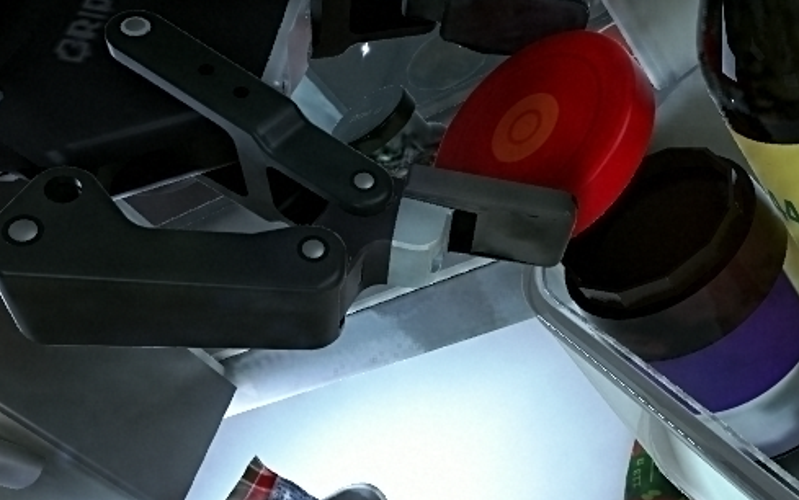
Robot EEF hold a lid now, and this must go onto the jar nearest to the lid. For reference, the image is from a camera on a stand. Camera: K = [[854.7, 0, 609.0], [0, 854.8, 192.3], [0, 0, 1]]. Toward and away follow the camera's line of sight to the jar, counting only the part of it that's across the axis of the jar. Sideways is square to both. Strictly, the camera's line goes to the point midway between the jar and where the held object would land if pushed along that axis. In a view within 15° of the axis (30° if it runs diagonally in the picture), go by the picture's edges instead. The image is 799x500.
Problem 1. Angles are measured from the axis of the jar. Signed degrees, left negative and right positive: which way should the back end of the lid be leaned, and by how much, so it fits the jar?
+9°

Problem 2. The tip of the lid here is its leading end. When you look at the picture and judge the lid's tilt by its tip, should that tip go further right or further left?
The tip should go further left.

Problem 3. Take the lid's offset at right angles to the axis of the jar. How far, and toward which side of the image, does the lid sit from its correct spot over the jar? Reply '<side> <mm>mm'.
left 11.1mm

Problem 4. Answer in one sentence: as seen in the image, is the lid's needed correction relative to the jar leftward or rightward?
Its needed correction is rightward.

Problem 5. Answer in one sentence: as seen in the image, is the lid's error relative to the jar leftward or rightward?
Its error is leftward.

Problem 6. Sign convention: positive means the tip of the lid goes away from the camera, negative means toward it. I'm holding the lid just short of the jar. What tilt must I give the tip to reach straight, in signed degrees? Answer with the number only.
-9

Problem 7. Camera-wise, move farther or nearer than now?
Farther
